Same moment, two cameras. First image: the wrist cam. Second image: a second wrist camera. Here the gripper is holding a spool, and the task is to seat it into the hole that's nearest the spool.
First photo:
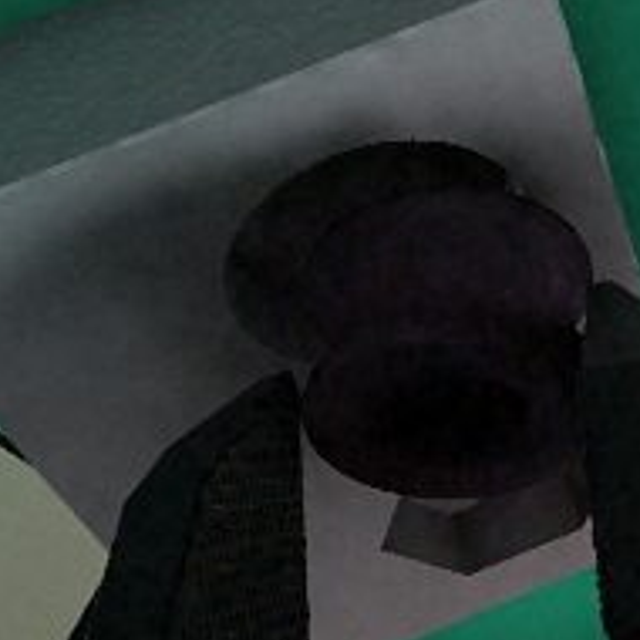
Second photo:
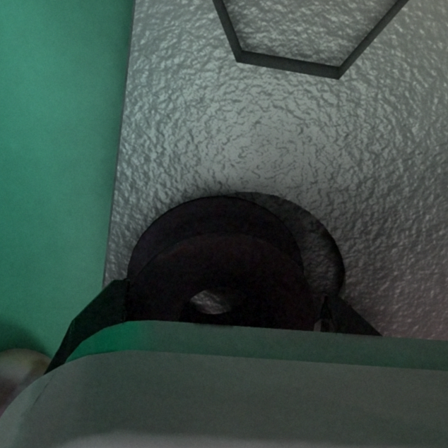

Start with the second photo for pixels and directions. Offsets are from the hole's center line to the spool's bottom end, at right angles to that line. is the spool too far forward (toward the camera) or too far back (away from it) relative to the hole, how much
too far forward, 1.4 mm
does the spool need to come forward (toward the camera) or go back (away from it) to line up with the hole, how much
back, 1.4 mm
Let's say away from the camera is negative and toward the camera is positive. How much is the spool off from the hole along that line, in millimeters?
+1.4 mm
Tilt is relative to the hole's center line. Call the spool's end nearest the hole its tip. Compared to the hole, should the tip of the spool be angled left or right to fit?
Right.
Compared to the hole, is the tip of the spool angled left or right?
Left.
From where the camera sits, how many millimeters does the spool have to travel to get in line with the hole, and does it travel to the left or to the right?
6.5 mm, to the right
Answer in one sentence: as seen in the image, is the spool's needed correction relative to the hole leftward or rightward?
Its needed correction is rightward.
